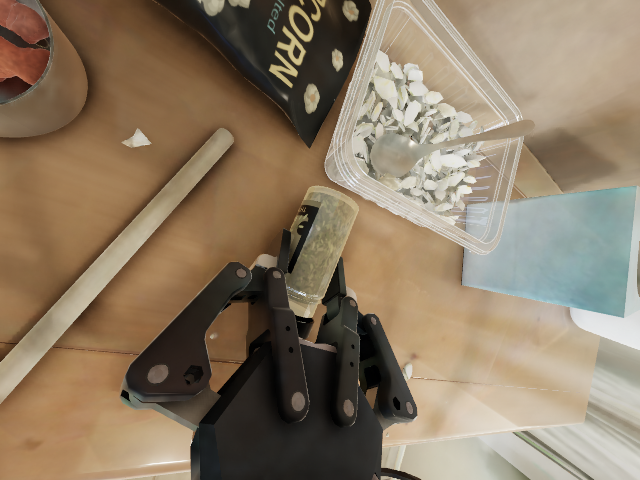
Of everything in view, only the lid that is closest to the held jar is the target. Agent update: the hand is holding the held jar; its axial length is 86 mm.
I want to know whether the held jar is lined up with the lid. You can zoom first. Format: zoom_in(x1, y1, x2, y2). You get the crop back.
zoom_in(180, 180, 410, 410)
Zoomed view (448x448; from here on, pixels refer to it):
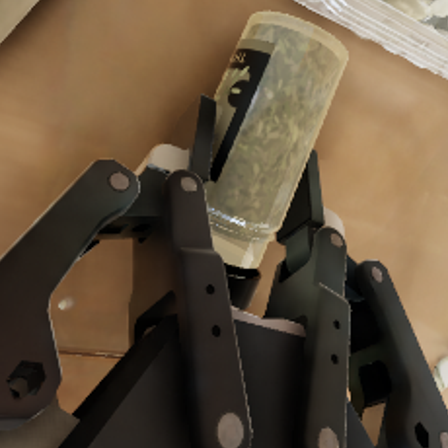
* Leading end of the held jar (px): [211, 244]
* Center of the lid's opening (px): [207, 252]
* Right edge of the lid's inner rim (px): [259, 273]
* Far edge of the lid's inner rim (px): [211, 243]
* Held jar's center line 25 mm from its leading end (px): [238, 181]
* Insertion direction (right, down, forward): [-0.37, 0.92, -0.14]
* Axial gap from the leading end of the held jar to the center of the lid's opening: 4.0 mm
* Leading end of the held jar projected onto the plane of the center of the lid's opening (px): [207, 255]
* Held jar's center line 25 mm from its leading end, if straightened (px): [237, 181]
